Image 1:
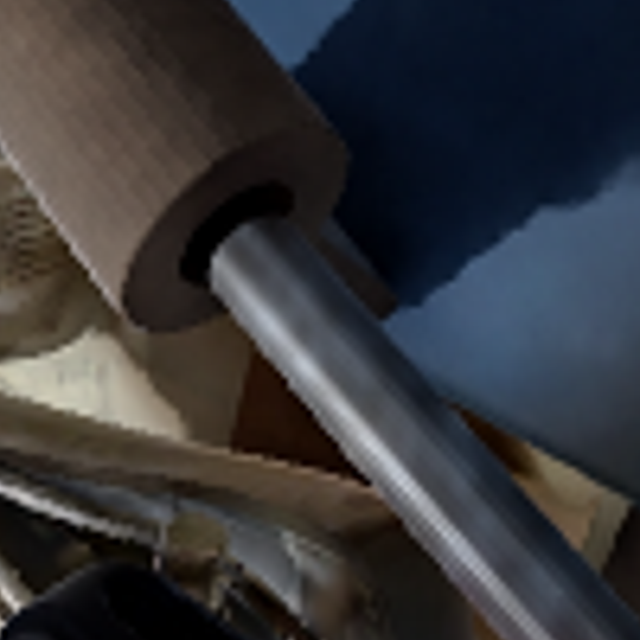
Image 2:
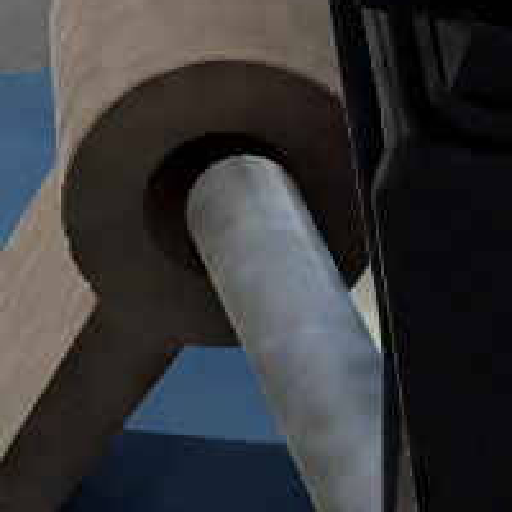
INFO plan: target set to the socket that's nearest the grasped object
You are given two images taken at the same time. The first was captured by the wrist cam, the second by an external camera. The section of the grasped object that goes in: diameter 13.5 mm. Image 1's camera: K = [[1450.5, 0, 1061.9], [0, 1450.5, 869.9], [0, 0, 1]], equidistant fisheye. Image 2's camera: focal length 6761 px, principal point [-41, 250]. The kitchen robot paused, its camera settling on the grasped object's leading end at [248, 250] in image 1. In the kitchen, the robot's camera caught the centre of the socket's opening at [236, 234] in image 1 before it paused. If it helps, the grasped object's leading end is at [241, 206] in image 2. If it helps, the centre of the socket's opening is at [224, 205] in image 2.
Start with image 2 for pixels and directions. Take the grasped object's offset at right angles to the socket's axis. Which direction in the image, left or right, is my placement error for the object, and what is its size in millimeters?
Right, 2.0 mm
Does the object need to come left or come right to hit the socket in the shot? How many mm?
Left, 2.0 mm
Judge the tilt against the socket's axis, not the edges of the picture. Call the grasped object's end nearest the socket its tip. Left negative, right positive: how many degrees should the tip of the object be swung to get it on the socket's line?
7.1°
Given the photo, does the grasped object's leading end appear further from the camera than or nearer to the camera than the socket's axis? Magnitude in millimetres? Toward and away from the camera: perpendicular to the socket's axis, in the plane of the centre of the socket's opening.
1.9 mm nearer
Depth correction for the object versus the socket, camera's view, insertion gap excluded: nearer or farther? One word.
farther
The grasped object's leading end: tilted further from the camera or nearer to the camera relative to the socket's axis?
further
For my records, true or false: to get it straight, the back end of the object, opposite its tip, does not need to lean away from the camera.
False
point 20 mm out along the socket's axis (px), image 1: [314, 331]
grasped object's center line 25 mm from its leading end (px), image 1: [344, 365]
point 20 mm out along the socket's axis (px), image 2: [232, 281]
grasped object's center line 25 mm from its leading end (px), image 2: [277, 282]
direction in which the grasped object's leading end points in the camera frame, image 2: [-0.13, -0.35, 0.93]
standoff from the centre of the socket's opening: 4.7 mm
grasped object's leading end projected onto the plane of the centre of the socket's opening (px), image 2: [239, 188]
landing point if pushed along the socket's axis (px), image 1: [230, 227]
